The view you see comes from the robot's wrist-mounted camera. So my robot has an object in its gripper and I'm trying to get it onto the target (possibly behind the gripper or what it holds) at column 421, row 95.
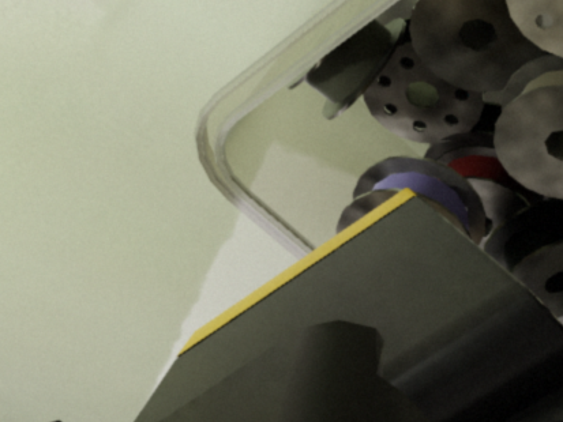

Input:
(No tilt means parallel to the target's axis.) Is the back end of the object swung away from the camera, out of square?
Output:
No

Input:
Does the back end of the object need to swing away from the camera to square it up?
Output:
Yes

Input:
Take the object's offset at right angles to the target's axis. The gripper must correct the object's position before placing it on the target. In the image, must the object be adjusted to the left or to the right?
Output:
To the left

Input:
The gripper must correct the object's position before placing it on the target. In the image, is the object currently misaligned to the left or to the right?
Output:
To the right

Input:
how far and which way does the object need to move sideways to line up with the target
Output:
4.9 mm left

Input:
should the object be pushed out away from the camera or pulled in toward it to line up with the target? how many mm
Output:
pulled in toward the camera, 3.8 mm

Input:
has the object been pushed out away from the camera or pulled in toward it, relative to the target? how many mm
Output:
pushed out away from the camera, 3.8 mm

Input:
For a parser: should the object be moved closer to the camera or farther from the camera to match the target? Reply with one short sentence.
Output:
It should be moved closer to the camera.

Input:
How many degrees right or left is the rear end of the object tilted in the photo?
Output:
4° left.
